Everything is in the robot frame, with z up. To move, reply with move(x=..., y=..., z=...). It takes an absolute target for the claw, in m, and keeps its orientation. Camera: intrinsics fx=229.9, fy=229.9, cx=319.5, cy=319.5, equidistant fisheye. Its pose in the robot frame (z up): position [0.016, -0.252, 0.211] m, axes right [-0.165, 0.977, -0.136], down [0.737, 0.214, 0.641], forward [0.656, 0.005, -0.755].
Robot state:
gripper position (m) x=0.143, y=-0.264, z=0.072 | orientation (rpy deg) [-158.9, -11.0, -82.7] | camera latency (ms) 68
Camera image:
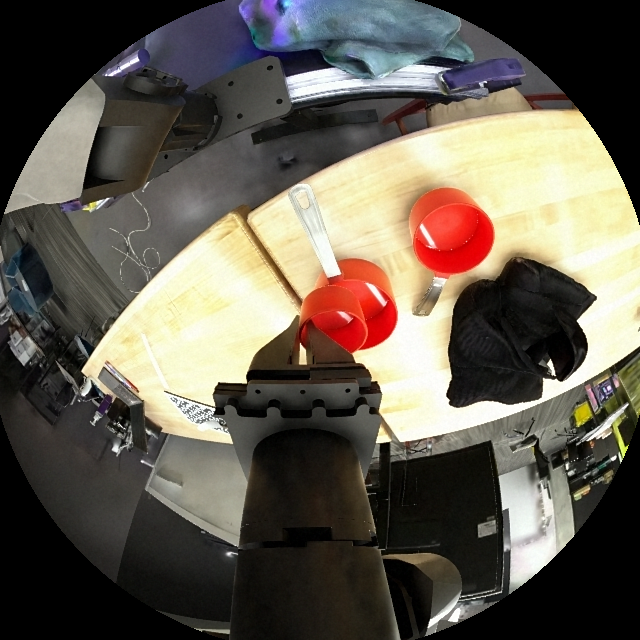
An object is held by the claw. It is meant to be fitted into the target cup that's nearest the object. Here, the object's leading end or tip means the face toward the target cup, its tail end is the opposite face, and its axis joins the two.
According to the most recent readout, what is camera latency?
68 ms
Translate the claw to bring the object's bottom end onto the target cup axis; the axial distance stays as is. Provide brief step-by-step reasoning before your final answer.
Now at x=0.143, y=-0.264, z=0.072
Move by x=0.014, y=0.023, z=0.000
x: 0.143 + 0.014 = 0.157
y: -0.264 + 0.023 = -0.241
z: 0.072 + 0.000 = 0.072
Answer: move(x=0.157, y=-0.241, z=0.072)
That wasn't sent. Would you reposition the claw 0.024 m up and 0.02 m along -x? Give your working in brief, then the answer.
Now at x=0.143, y=-0.264, z=0.072
Move by x=-0.020, y=0.000, z=0.024
x: 0.143 - 0.020 = 0.123
y: -0.264 + 0.000 = -0.264
z: 0.072 + 0.024 = 0.096
Answer: move(x=0.123, y=-0.264, z=0.096)
